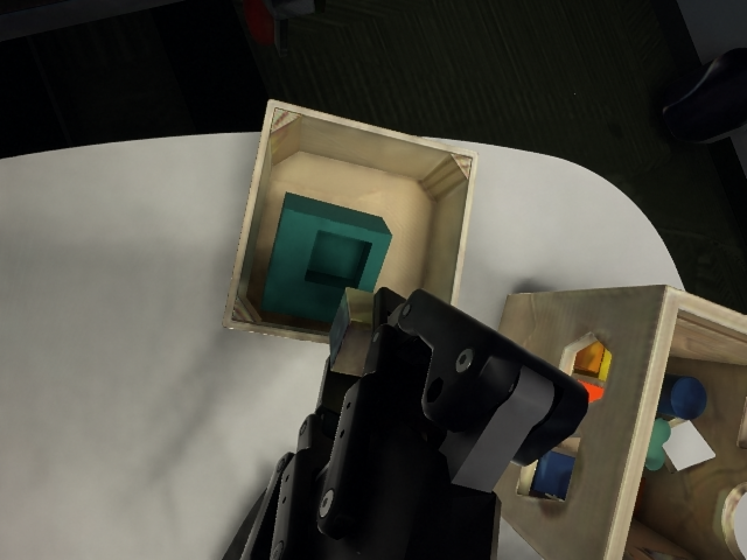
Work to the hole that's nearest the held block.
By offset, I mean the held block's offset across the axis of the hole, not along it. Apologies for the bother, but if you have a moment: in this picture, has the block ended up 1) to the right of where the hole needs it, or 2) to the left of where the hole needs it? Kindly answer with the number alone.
1

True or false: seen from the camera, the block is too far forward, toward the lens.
False

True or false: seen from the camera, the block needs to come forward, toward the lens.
True

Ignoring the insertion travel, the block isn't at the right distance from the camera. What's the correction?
Bring it closer to the camera.

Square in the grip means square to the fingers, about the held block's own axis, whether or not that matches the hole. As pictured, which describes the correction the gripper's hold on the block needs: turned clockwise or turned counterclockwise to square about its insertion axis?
It needs to be turned clockwise.

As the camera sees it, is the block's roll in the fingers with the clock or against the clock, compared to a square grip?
against the clock
